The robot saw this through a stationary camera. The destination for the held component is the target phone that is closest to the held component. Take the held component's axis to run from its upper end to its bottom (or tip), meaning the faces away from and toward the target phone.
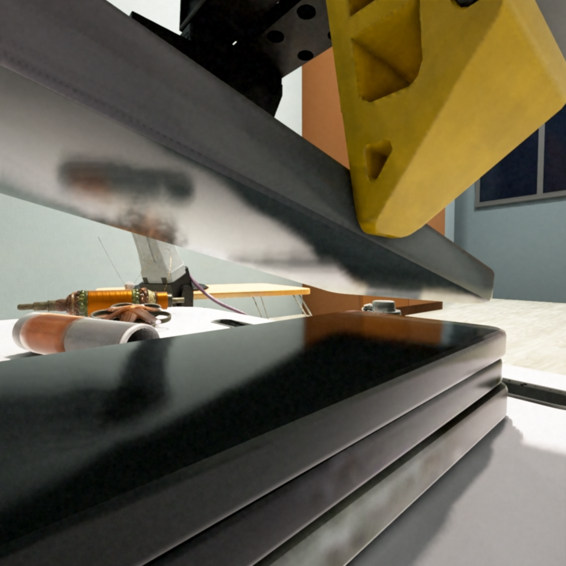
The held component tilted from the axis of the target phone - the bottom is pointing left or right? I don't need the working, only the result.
left
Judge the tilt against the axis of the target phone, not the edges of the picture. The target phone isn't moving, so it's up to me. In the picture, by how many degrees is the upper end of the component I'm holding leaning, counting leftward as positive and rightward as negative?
-10.8°
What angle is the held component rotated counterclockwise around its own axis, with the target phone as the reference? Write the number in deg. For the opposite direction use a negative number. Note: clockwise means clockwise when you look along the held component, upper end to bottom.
-0.9
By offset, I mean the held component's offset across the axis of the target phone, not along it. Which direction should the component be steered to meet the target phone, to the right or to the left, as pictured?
It should be steered to the right.
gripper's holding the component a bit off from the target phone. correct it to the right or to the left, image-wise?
to the right
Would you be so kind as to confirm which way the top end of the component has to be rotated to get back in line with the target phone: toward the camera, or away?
Toward
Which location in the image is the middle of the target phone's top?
(288, 344)
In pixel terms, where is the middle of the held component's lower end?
(266, 251)
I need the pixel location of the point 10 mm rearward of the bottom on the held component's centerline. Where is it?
(272, 218)
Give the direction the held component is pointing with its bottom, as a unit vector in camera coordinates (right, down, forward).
[-0.18, 0.98, -0.11]
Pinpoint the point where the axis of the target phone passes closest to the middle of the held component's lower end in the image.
(288, 251)
